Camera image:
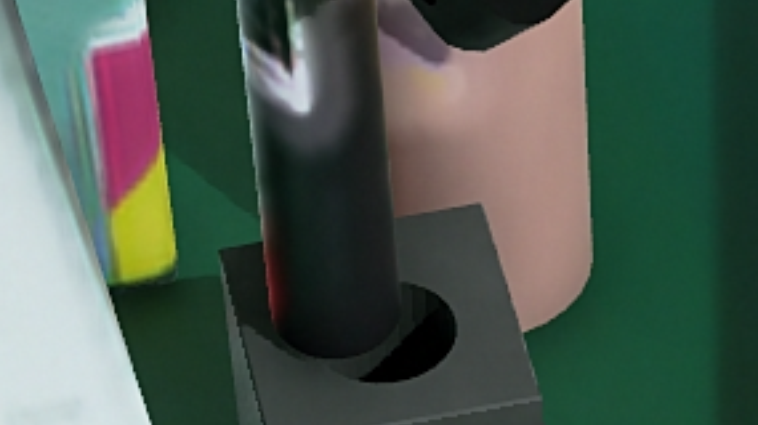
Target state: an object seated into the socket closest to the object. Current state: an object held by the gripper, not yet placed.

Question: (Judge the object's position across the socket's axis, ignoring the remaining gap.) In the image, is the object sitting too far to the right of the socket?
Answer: No
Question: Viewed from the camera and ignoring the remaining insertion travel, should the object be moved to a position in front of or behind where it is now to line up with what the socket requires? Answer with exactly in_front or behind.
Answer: in_front
